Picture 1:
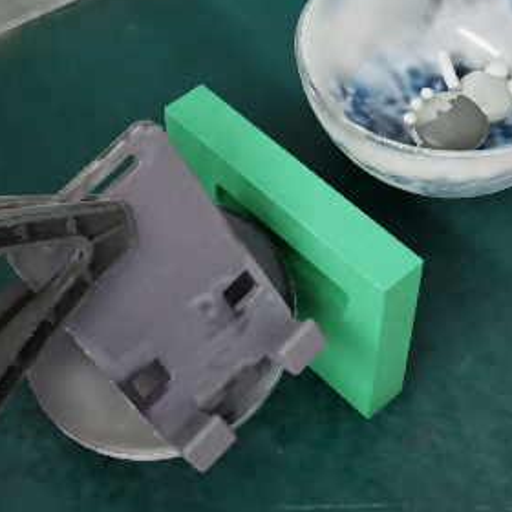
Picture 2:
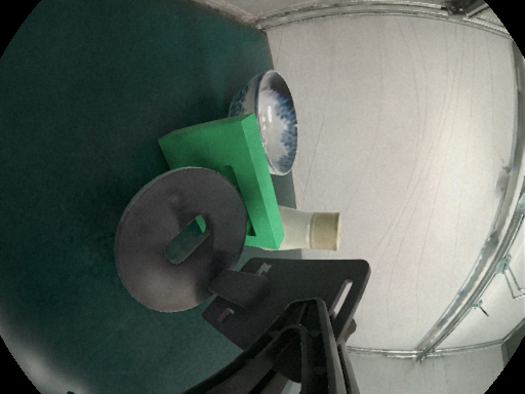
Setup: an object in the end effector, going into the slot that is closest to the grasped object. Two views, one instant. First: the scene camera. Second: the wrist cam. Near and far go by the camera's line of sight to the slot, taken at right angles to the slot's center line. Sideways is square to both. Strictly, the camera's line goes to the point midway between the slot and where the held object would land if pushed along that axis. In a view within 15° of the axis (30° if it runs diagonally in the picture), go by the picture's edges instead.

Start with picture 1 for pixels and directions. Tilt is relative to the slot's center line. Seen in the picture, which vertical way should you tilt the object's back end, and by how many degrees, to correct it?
Up, 8°
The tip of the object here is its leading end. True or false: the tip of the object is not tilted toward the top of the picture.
False
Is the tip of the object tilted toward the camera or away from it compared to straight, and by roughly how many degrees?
Toward the camera, 12°
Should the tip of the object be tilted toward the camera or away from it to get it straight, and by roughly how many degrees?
Away from the camera, 12°
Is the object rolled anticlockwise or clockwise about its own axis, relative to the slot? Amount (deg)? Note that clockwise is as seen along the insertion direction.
1 degree clockwise
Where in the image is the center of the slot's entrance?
(279, 245)
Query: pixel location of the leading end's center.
(256, 228)
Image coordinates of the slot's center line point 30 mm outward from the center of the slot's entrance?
(210, 296)
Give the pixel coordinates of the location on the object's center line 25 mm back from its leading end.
(202, 281)
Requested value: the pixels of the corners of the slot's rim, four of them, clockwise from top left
(215, 181), (349, 294), (347, 312), (216, 200)
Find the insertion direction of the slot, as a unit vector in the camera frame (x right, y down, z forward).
[0.73, -0.50, 0.45]
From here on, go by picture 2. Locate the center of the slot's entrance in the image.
(239, 205)
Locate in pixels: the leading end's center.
(240, 199)
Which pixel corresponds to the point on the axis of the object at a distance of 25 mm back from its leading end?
(214, 224)
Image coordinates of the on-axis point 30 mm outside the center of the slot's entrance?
(217, 235)
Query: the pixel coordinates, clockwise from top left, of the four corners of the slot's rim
(218, 165), (231, 165), (256, 236), (245, 235)
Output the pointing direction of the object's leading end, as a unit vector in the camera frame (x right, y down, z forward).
[0.57, -0.58, 0.58]
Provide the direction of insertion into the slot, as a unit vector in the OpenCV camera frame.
[0.36, -0.59, 0.72]
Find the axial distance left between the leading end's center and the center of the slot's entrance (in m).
0.003
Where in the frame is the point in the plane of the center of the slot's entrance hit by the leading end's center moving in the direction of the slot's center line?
(242, 196)
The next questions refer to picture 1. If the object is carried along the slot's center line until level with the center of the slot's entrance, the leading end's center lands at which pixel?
(264, 222)
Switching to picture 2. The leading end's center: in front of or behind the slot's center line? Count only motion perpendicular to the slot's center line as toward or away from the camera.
in front
